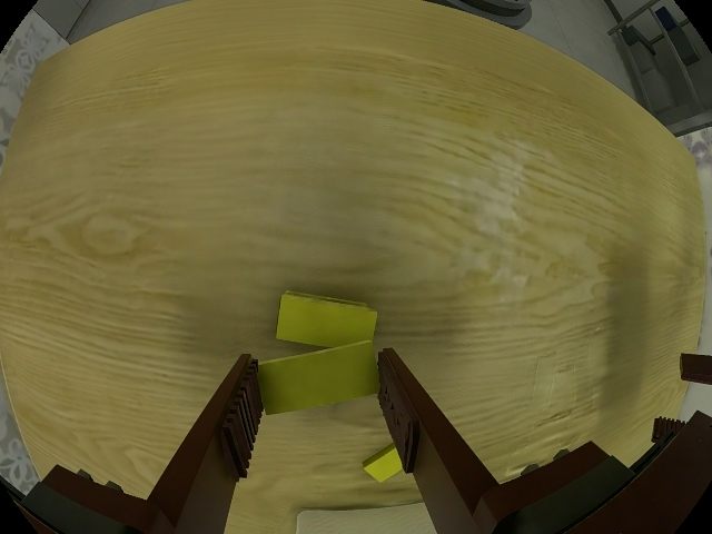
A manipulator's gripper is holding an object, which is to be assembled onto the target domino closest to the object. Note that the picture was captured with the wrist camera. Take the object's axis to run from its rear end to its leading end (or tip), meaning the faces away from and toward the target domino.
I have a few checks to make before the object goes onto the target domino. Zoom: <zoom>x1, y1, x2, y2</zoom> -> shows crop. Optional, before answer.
<zoom>210, 240, 430, 460</zoom>
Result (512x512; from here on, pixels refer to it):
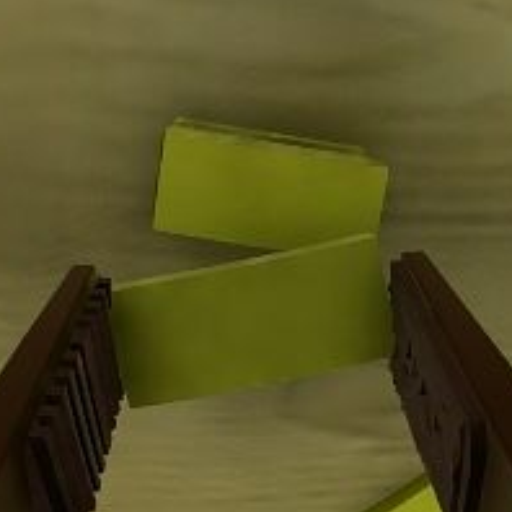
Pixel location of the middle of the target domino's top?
(270, 200)
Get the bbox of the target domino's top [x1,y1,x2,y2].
[151, 130, 390, 264]
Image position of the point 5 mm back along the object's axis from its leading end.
(250, 324)
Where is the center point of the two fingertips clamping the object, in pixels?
(251, 324)
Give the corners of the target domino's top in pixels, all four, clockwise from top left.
(164, 130), (390, 166), (372, 264), (151, 230)
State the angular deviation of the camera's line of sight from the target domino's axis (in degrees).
13°
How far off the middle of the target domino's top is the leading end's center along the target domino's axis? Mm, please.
Unclear when looking along the axis: roughly 18 to 33 mm. A side view would help.
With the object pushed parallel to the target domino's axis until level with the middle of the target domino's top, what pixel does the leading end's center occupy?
(252, 272)
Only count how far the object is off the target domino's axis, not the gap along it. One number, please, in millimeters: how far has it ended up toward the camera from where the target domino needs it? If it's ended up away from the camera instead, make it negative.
-15 mm
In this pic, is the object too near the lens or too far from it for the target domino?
Too far
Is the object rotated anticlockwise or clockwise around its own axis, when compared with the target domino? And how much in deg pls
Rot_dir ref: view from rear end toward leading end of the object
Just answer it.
Anticlockwise, 21°
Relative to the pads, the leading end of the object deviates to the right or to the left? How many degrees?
0°
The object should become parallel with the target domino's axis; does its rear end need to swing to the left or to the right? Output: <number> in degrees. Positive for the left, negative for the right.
0
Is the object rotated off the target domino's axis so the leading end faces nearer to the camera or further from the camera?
Further
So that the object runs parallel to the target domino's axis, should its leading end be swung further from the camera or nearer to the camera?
Nearer
